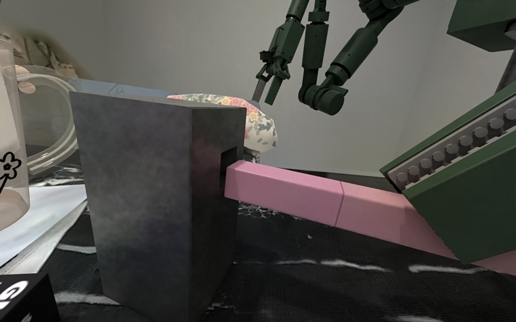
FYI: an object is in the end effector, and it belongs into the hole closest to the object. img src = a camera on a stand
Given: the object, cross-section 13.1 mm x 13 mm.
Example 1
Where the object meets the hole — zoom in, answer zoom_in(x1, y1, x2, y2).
zoom_in(180, 90, 340, 250)
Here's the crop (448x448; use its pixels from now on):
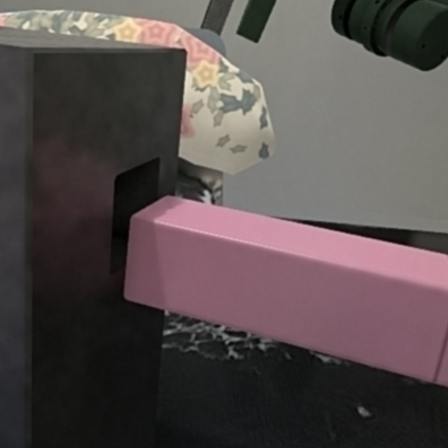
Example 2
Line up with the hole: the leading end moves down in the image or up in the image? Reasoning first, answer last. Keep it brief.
Leading end at [144, 244], hole at [136, 213]
Gap along the axis ≈ 1.6 mm
Pushed straight in, it lands at [135, 242]
Its miss has a component of 28.3 px down in the image
Scale that way ≈ 6.66 px/mm
Offset = 28.3 / 6.66 = 4.2 mm
Answer: up
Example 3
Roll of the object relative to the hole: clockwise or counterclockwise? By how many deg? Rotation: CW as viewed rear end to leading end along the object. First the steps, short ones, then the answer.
Across its leading end, its midline runs from [140, 283] to [148, 203]
Matched to the hole, that would run from [141, 282] to [148, 203]
So it's rolled about 1° clockwise
Answer: clockwise, 1°
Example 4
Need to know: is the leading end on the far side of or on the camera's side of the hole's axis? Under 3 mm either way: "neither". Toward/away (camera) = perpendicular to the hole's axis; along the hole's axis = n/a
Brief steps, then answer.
Leading end at [144, 244], hole at [136, 213]
Gap along the axis ≈ 1.6 mm
Pushed straight in, it lands at [135, 242]
Its miss has a component of 5.6 px away from the camera
Scale that way ≈ 2.65 px/mm
Offset = 5.6 / 2.65 = 2.1 mm
Answer: neither
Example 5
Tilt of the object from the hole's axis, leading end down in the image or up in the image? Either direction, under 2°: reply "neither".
neither
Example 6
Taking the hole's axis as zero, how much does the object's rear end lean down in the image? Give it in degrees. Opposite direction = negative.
0
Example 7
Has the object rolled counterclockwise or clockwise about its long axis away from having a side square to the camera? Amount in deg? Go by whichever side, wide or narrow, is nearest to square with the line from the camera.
counterclockwise, 23°
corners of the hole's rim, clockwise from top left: [114, 176], [160, 156], [153, 242], [109, 277]
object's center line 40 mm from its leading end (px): [420, 310]
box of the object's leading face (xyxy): [121, 193, 165, 300]
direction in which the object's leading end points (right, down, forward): [-0.95, -0.20, 0.25]
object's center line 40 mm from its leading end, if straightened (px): [421, 308]
